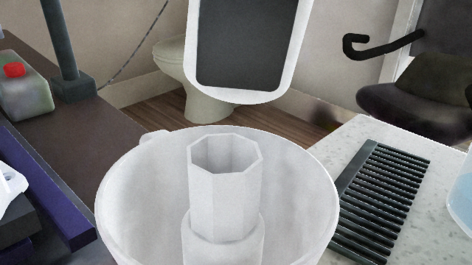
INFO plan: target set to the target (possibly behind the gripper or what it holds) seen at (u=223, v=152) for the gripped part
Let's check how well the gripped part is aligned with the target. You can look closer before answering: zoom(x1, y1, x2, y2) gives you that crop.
zoom(130, 20, 320, 210)
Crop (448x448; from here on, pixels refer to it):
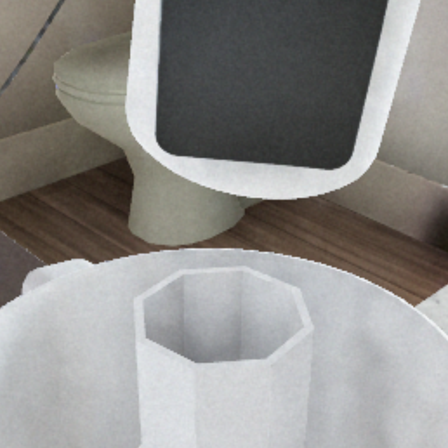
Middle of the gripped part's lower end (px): (251, 132)
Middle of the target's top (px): (221, 313)
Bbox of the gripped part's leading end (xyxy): [126, 73, 373, 205]
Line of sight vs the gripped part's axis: 60°
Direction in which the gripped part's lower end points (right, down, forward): [-0.15, 0.77, 0.62]
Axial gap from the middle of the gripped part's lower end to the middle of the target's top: 30 mm
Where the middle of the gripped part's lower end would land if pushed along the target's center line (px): (246, 315)
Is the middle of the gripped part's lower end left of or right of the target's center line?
Right
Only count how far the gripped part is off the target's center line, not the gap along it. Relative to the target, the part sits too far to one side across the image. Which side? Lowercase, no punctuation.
right
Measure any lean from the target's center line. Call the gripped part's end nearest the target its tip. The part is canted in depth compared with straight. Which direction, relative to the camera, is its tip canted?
Away from the camera
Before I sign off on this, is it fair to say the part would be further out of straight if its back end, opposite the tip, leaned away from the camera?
No
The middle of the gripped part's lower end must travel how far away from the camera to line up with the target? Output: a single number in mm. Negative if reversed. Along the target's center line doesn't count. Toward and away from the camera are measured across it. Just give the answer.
0
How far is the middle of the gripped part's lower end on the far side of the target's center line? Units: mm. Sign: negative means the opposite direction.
0
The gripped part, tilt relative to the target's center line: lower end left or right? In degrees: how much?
Left, 7°
